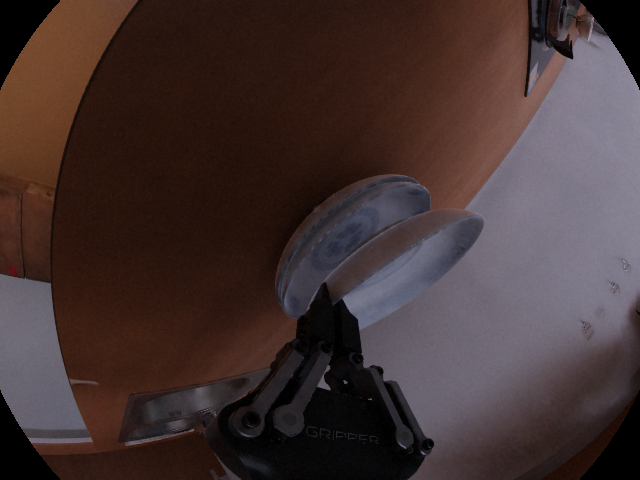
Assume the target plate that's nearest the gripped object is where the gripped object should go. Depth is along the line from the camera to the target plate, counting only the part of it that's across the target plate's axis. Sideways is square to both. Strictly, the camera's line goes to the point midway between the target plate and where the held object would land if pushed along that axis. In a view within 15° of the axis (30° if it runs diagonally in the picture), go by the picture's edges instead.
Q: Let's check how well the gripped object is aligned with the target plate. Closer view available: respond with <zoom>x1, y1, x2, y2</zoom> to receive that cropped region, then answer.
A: <zoom>230, 60, 510, 340</zoom>
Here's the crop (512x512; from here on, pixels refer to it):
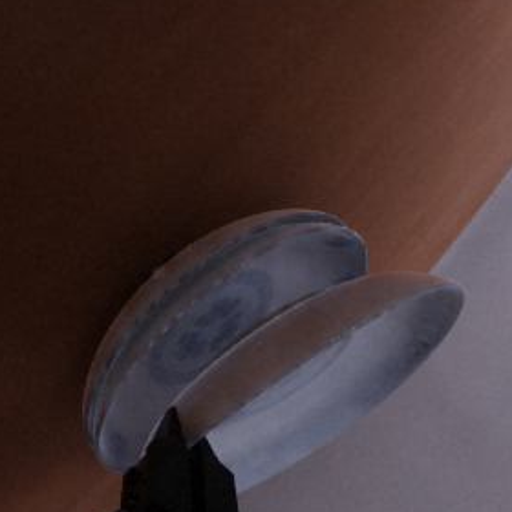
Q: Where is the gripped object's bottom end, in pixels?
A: (275, 364)
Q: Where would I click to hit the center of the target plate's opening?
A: (248, 370)
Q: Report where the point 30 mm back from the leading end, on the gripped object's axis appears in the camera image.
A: (304, 409)
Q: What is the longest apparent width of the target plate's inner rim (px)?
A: 335 px
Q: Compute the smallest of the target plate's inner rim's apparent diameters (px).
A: 125 px
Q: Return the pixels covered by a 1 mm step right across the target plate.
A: 1.7
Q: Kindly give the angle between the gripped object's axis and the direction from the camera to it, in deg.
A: 71°
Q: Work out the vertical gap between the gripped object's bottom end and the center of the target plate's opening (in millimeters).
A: 14 mm
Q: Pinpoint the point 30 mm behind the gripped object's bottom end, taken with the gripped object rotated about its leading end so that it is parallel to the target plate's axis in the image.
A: (311, 404)
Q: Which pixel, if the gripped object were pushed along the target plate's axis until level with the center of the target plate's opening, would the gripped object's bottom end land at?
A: (260, 347)
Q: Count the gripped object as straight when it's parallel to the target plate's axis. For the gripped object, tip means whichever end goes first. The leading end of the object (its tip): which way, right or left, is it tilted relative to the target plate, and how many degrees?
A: Right, 8°
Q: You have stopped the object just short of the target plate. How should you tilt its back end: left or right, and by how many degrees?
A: Right, 8°
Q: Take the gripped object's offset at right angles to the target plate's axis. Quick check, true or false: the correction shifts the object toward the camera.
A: False
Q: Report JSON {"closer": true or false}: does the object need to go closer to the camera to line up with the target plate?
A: {"closer": false}
